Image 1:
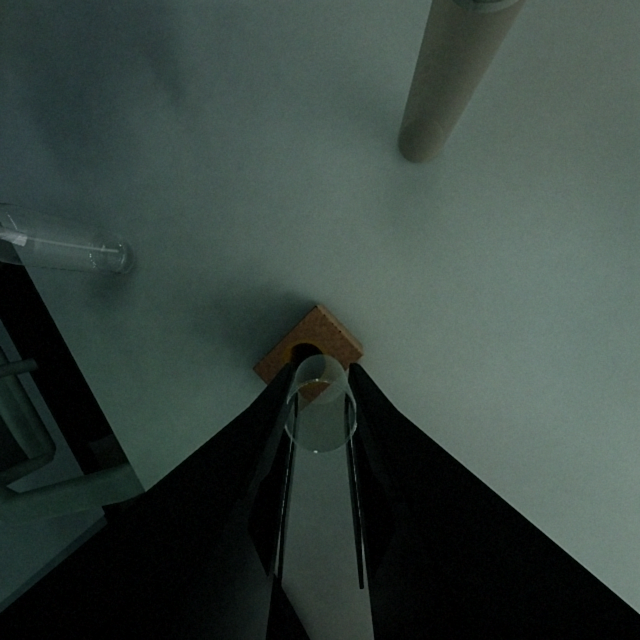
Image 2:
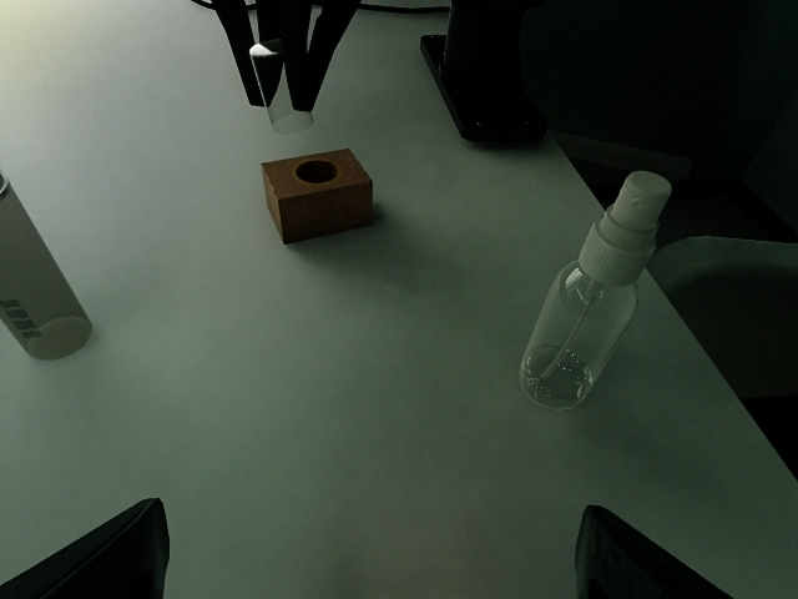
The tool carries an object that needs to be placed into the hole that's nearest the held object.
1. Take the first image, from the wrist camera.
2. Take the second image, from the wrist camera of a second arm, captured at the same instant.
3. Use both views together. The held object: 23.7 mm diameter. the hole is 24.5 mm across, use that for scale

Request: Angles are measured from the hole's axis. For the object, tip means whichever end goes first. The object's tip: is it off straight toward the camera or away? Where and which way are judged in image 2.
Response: Toward, by 1.6°.

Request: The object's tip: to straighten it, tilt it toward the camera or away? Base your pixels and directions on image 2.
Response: Away, by 1.6°.

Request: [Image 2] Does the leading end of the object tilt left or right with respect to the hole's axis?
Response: Right

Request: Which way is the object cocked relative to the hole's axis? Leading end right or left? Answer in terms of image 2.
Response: Right

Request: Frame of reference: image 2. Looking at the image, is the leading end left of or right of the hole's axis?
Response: Left

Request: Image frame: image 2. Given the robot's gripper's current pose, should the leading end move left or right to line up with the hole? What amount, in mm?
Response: Right, 11 mm

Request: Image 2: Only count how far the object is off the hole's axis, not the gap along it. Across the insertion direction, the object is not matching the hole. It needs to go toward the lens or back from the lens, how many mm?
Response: Toward the lens, 6 mm.

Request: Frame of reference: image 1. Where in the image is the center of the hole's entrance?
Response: [305, 363]

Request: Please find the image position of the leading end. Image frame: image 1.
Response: [320, 379]

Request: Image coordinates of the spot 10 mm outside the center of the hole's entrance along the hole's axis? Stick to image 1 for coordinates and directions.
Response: [301, 368]

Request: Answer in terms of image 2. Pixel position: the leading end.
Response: [292, 123]

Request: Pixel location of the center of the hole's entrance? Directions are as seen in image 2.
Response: [317, 171]

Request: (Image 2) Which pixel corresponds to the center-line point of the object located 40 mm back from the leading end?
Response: [272, 48]

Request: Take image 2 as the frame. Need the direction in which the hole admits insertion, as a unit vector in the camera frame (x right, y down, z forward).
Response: [-0.06, 0.69, 0.72]

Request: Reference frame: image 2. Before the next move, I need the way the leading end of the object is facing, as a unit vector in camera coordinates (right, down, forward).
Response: [0.10, 0.69, 0.72]

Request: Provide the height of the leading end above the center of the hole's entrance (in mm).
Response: 27 mm

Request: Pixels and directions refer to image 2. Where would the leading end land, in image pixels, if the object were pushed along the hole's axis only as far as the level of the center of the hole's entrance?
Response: [296, 166]

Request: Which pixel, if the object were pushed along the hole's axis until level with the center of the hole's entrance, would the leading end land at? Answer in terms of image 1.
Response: [327, 364]

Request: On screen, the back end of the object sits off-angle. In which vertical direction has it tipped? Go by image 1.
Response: Up

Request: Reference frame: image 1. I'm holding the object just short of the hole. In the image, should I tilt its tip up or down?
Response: Up
